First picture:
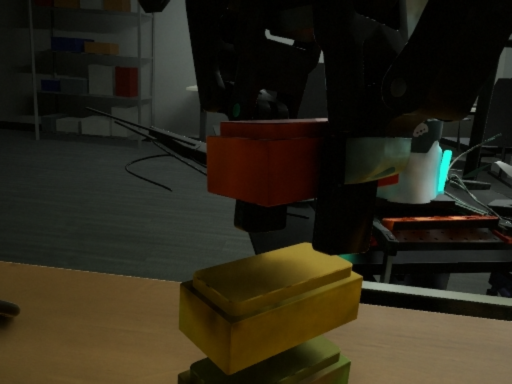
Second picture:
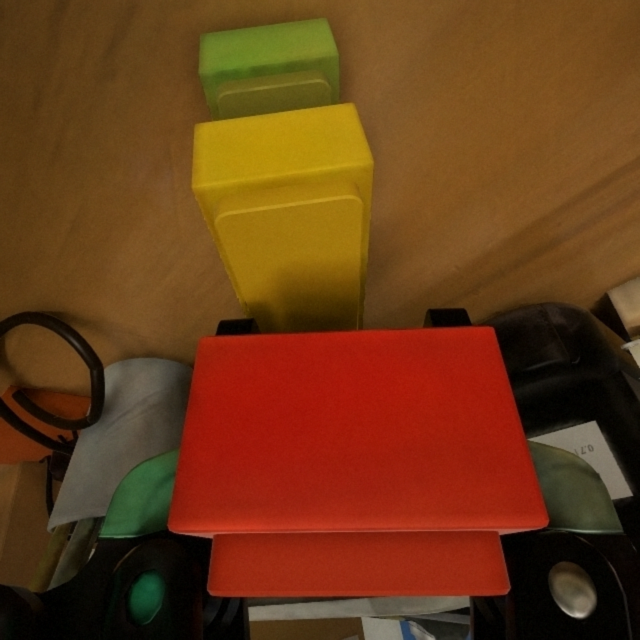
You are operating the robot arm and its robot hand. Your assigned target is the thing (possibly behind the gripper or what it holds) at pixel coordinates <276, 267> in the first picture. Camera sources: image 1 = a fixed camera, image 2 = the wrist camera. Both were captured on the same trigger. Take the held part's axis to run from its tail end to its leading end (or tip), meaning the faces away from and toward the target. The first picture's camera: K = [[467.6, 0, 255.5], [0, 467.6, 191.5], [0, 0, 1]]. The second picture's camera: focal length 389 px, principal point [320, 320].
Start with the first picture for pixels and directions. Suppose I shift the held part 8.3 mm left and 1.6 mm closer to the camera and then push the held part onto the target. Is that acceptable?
No. Tilt the held part's tail end 4.8 degrees right and 5.4 degrees closer to the camera, pivoting on its leading end. Then make that move, and push it straight on.
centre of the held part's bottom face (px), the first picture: [307, 187]
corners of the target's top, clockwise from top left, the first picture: [188, 271], [307, 240], [356, 264], [233, 305]
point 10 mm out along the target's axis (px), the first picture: [278, 242]
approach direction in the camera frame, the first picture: [-0.07, 0.96, 0.28]
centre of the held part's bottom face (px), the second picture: [345, 418]
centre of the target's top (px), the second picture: [303, 300]
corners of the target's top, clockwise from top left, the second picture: [207, 215], [366, 192], [357, 349], [267, 362]
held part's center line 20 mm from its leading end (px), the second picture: [350, 550]
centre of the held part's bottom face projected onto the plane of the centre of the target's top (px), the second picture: [321, 279]
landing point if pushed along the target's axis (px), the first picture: [299, 268]
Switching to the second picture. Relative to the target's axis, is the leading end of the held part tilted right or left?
right
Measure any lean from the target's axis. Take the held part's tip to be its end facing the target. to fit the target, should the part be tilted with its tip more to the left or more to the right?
left
